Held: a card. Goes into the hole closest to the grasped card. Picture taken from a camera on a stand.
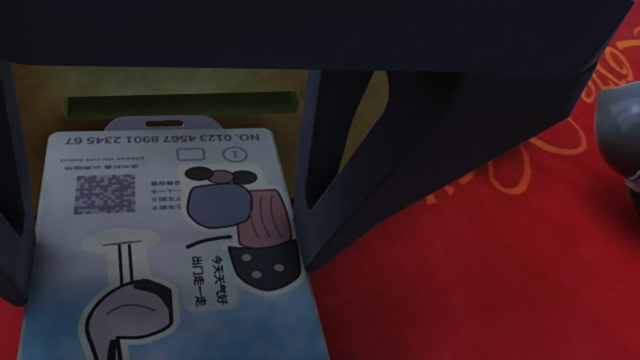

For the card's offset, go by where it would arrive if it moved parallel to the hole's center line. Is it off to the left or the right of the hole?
left
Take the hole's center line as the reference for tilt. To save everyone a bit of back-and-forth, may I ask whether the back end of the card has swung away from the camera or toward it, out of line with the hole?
Toward
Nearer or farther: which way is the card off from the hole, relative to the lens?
Farther
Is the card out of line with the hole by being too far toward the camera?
No
